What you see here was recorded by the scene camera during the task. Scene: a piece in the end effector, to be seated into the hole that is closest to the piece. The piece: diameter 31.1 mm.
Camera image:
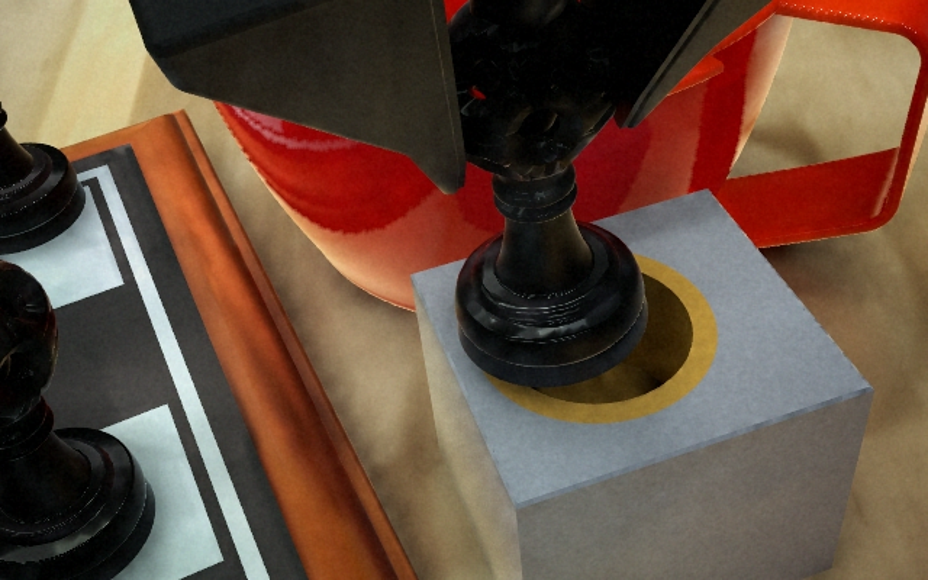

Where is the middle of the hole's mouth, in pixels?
(593, 329)
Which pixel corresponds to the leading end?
(552, 317)
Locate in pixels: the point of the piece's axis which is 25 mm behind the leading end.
(534, 199)
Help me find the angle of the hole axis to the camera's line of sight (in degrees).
44 degrees
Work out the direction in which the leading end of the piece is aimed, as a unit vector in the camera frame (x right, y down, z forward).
[0.16, 0.72, 0.68]
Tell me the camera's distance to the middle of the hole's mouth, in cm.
18.4 cm
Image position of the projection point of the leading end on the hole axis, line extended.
(593, 320)
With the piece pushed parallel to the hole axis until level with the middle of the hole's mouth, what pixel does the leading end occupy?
(552, 326)
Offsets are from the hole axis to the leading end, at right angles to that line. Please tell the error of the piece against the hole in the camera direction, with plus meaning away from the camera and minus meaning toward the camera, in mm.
+1 mm
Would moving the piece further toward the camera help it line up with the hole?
Yes
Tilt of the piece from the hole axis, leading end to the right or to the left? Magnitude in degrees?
Right, 4 degrees
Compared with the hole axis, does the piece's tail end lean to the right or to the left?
Left
